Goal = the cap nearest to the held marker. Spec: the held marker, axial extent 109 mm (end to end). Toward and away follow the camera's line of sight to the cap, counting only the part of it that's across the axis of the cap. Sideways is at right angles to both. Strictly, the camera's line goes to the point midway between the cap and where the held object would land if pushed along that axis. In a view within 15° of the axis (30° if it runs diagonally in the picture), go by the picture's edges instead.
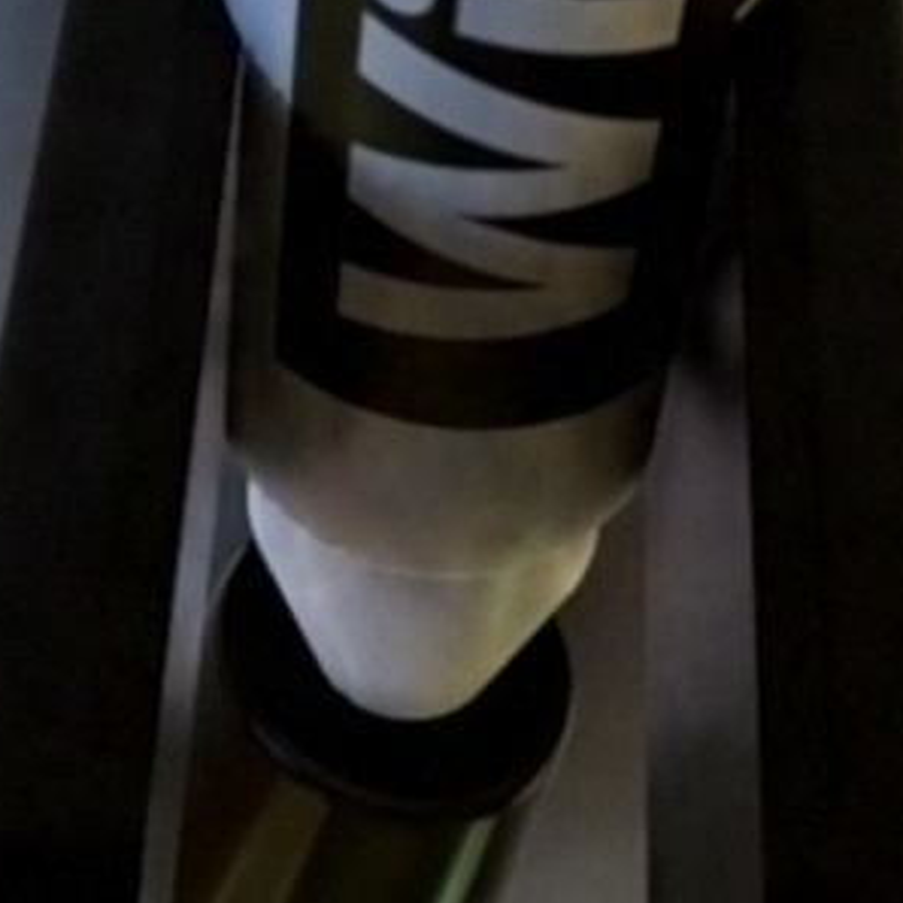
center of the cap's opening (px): [398, 646]
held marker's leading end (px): [406, 636]
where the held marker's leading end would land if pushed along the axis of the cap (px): [395, 659]
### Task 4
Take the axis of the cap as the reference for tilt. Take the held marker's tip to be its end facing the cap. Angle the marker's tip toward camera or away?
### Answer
toward
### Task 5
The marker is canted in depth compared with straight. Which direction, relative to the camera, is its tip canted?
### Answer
Away from the camera
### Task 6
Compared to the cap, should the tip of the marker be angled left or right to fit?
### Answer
Left.
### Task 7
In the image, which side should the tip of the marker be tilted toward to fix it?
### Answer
Left
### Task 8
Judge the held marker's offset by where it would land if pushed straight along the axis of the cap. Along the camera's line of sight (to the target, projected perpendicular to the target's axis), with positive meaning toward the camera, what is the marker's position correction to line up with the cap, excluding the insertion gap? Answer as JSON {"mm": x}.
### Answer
{"mm": -0.7}
